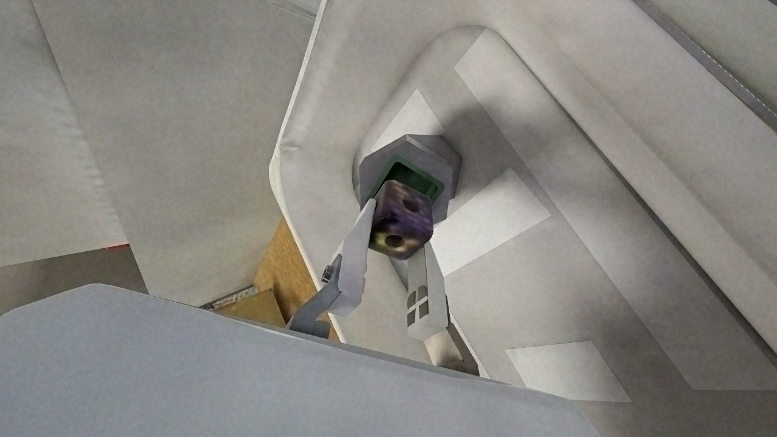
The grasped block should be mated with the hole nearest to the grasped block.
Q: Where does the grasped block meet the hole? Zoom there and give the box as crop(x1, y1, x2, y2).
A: crop(330, 120, 460, 250)
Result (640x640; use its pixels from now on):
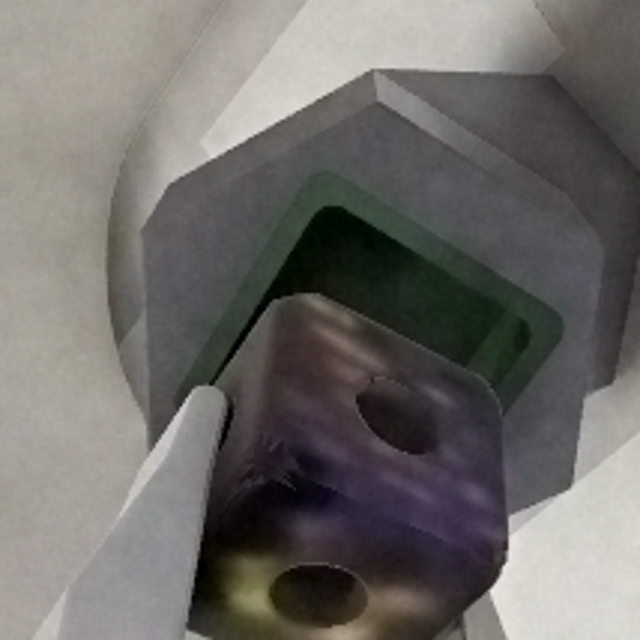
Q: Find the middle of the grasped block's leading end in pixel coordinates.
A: [336, 408]
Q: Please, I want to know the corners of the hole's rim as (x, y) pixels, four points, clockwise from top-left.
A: [324, 196], [540, 329], [400, 518], [196, 403]
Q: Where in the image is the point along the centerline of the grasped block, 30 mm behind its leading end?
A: [321, 570]
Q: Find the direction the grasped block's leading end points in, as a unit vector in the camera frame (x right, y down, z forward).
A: [0.09, -0.71, 0.70]
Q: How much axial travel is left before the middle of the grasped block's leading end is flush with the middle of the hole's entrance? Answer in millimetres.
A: 16.9 mm
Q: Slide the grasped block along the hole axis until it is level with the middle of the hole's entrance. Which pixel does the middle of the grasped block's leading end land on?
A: [336, 365]
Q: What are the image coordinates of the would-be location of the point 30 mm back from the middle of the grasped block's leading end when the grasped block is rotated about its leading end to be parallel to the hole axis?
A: [334, 505]
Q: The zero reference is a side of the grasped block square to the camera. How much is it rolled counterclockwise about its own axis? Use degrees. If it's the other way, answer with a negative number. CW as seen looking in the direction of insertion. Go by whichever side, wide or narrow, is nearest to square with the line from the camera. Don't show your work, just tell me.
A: -27
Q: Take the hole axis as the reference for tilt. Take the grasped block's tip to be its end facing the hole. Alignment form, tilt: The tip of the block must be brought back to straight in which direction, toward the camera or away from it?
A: The tip must be brought back 19° away from the camera.
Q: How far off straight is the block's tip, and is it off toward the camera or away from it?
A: 19°, toward the camera
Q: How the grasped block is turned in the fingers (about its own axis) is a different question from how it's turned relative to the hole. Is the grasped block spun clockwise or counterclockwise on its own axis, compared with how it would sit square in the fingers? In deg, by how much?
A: counterclockwise, 1°
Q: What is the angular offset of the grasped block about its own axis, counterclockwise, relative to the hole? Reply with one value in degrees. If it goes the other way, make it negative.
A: 1
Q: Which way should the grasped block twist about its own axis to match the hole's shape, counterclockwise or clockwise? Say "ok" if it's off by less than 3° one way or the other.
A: ok
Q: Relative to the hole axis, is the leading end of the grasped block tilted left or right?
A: right
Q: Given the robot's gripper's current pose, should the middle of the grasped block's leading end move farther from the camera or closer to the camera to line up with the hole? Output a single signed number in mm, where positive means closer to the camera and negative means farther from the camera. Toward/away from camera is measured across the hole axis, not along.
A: -0.4
